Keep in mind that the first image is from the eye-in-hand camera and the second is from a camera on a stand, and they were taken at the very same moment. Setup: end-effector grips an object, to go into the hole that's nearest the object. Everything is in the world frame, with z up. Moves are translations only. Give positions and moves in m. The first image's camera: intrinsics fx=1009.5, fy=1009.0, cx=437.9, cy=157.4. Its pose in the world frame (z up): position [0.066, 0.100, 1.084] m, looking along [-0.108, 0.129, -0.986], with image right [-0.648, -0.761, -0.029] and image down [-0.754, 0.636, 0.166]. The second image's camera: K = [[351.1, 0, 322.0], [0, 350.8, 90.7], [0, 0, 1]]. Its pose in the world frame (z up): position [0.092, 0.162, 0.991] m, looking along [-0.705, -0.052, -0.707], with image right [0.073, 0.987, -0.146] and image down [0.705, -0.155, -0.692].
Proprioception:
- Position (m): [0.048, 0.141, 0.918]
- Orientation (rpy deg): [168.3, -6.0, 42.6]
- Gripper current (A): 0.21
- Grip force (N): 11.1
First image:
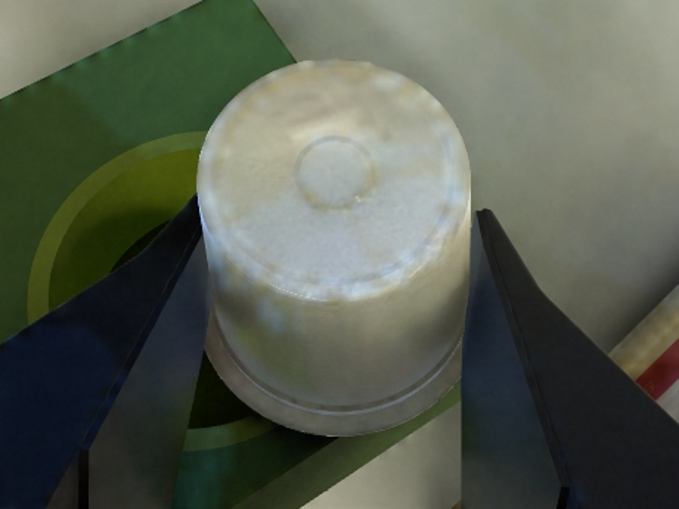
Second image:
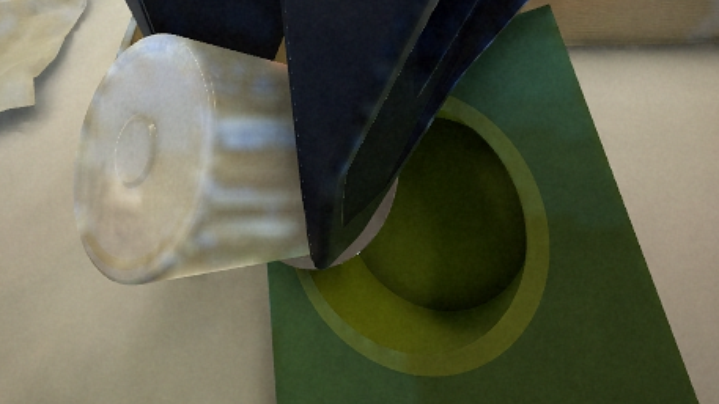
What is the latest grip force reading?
11.1 N
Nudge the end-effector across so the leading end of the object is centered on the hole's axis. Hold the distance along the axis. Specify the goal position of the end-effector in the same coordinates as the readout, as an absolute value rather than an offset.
[0.066, 0.158, 0.918]
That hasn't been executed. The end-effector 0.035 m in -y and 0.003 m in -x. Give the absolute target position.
[0.045, 0.106, 0.918]
